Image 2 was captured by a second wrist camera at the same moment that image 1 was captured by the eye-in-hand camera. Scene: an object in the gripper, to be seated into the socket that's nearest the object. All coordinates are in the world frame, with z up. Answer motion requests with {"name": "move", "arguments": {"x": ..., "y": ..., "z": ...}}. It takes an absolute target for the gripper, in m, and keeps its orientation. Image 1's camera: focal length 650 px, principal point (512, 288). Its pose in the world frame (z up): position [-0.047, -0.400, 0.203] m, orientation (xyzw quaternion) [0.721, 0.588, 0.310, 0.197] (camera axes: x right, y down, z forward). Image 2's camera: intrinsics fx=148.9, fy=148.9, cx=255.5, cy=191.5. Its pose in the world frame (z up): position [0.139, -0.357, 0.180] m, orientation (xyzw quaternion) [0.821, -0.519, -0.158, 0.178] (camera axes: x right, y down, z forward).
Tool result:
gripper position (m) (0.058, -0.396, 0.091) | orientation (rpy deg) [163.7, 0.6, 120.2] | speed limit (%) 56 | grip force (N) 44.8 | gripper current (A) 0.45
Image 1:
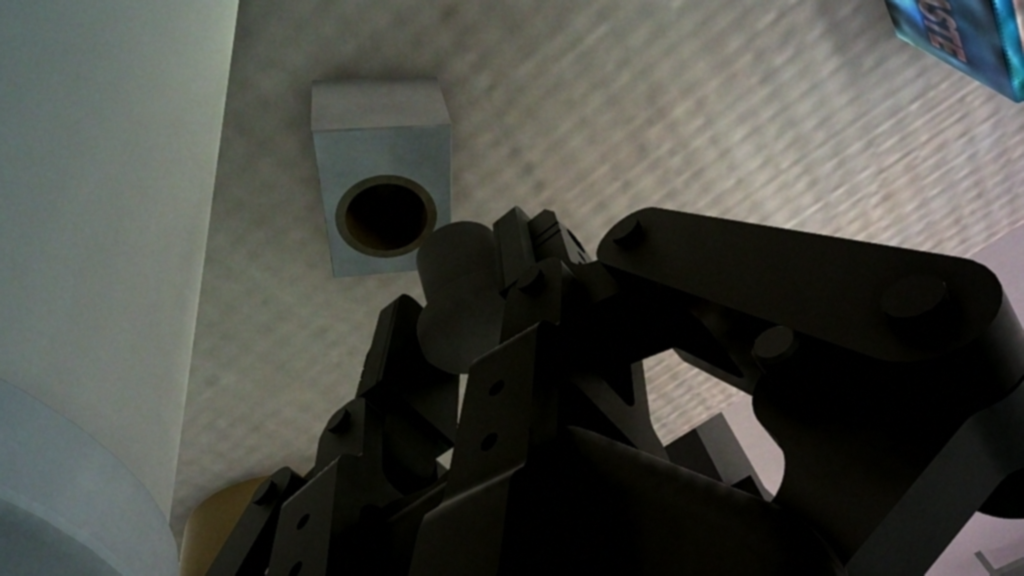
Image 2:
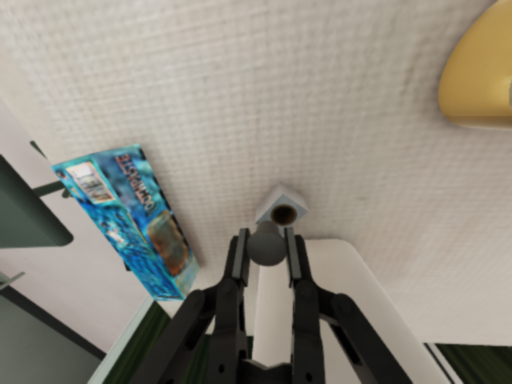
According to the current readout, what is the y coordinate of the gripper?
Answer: -0.396 m
